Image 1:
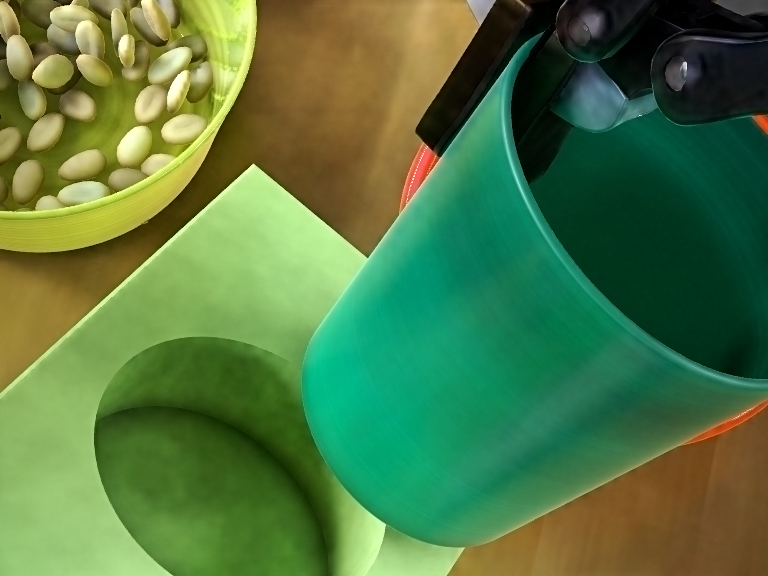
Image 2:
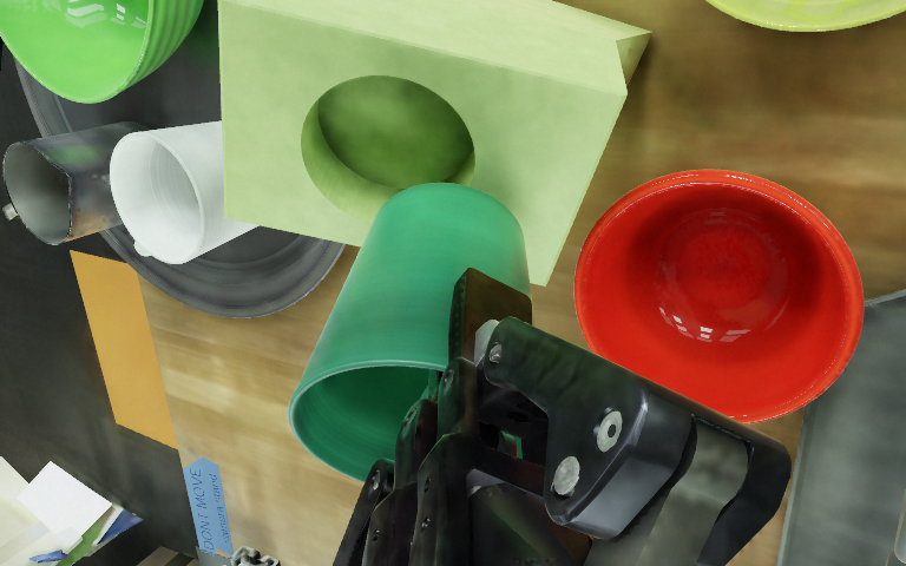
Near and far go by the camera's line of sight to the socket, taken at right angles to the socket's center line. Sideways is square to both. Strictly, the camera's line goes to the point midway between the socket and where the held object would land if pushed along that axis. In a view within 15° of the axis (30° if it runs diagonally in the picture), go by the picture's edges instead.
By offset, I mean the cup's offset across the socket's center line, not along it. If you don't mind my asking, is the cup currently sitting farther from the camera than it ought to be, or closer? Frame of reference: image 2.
farther
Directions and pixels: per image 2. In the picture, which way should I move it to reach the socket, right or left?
left
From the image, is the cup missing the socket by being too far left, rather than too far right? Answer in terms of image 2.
No
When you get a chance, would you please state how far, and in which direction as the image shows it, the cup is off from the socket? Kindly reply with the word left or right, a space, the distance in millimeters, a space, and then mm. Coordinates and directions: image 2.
right 27.4 mm
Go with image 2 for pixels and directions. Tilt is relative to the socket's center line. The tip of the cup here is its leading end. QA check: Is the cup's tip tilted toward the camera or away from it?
The tip is tilted 5° toward the camera.
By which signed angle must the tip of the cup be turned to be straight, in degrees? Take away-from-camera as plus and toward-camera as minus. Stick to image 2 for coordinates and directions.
+5°
